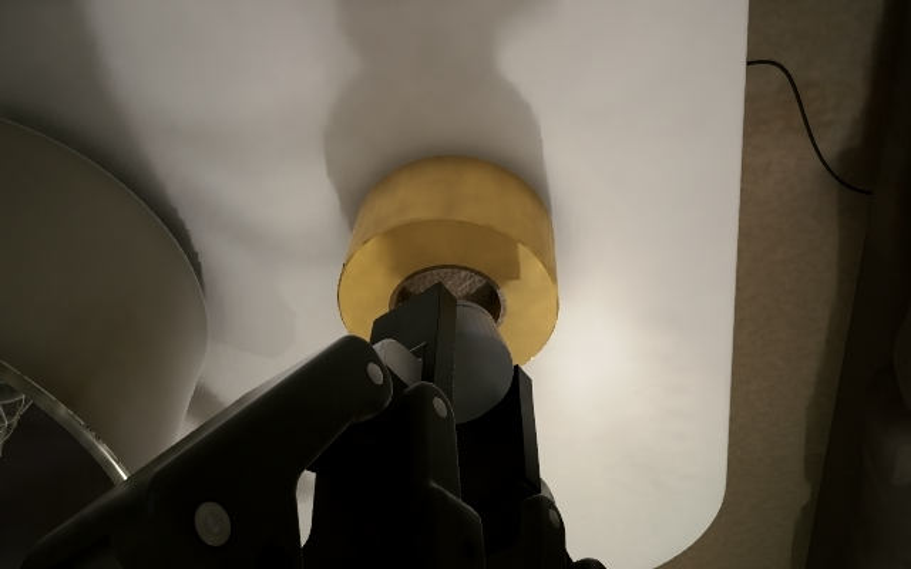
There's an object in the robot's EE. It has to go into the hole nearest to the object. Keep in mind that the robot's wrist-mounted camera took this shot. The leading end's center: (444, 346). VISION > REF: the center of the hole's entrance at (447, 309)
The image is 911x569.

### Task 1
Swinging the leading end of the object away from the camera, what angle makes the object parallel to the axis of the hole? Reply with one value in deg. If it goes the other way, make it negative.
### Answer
-13
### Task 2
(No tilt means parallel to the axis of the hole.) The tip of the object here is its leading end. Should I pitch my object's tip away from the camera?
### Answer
No.
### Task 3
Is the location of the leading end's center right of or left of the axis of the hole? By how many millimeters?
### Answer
Right, 0.4 mm
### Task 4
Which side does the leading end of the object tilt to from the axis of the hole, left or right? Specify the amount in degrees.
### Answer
Left, 14 degrees
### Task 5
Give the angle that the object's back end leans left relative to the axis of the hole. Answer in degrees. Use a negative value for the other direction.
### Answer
-14
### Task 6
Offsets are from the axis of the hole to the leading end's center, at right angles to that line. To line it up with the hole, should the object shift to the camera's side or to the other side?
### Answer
the other side
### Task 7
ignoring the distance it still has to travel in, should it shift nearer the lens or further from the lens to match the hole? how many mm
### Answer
further from the lens, 0.9 mm
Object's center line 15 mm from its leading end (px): (456, 378)
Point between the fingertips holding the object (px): (453, 350)
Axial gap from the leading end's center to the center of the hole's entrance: 16.0 mm
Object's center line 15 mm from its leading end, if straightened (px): (440, 388)
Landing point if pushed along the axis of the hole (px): (448, 306)
